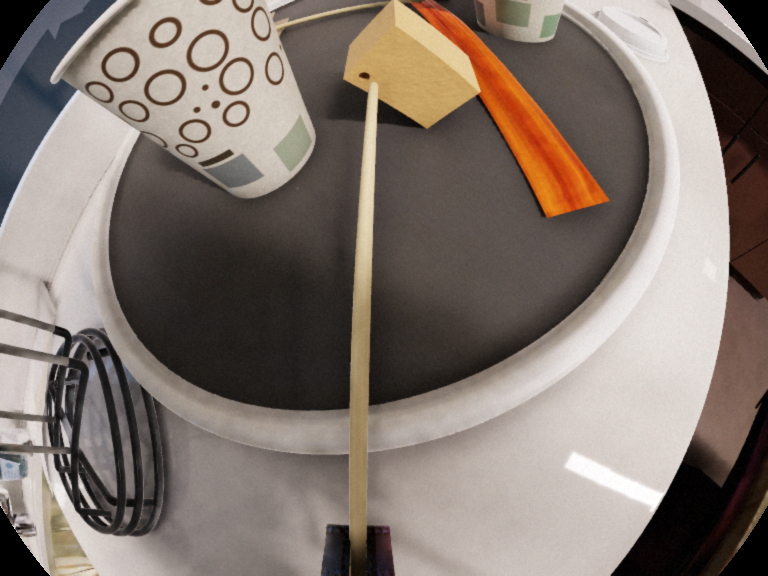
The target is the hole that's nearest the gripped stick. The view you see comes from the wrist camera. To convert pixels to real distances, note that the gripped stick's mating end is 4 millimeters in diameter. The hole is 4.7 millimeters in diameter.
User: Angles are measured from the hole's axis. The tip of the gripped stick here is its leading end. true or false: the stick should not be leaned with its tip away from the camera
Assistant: false
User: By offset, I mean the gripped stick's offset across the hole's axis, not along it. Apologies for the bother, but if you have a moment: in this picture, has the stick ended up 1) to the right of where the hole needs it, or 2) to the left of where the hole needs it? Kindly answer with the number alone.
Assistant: 1
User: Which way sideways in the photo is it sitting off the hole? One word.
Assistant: right
